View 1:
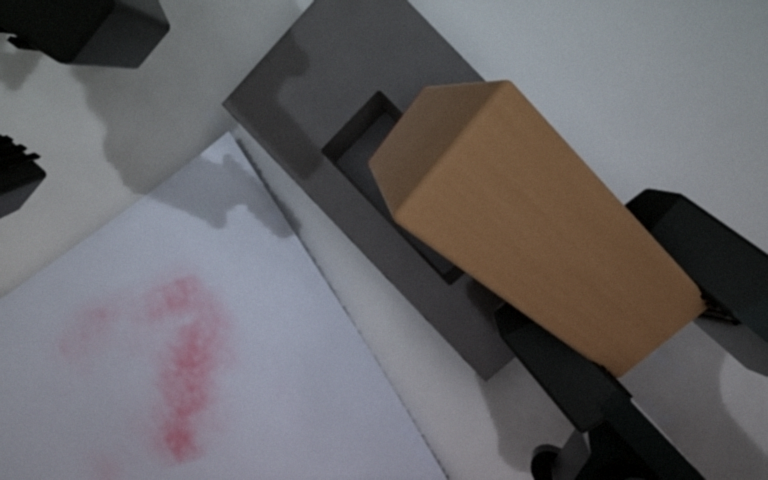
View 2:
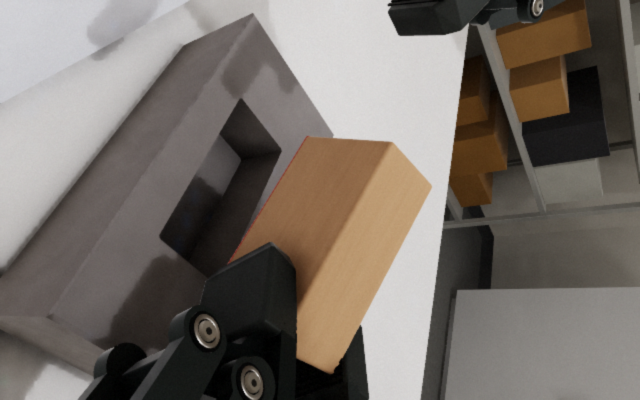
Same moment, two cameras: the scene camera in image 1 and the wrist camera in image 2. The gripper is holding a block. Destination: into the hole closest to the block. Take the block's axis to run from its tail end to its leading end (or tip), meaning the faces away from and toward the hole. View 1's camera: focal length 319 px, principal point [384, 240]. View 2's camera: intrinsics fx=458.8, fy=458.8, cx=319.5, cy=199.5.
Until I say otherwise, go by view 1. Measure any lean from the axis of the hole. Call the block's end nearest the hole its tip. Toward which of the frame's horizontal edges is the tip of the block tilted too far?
Toward the top edge
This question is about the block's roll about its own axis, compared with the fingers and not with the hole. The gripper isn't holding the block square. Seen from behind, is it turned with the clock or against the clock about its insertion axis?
It's turned against the clock.
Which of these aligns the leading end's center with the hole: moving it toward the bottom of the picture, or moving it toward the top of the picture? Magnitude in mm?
Up, 3.4 mm
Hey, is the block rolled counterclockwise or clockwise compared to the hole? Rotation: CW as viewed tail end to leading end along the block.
Counterclockwise
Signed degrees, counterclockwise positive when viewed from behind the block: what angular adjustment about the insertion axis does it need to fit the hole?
-8
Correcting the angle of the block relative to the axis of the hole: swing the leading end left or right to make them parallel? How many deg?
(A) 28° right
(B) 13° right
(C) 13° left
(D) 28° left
B
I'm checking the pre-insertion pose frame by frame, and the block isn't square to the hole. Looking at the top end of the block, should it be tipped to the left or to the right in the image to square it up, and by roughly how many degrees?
To the left, about 13°
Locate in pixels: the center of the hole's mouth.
[414, 188]
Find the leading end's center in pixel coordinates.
[478, 197]
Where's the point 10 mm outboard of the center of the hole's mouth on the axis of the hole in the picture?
[414, 185]
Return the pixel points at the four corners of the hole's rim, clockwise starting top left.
[379, 88], [514, 228], [449, 286], [319, 150]
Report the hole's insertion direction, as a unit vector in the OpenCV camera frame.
[0.10, -0.07, 0.99]
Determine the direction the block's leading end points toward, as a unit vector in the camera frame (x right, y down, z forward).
[-0.13, -0.41, 0.90]
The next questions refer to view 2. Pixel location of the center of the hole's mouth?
[230, 186]
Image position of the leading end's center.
[282, 228]
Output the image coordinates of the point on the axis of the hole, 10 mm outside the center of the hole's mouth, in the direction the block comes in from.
[258, 180]
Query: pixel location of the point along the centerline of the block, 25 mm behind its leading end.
[348, 252]
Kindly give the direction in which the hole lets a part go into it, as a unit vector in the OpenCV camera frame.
[-0.83, 0.12, 0.55]
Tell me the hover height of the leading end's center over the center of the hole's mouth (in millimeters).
18.0 mm
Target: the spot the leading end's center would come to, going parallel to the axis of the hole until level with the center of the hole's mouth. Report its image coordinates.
[230, 234]
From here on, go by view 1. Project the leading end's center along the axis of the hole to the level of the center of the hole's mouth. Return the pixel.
[464, 201]
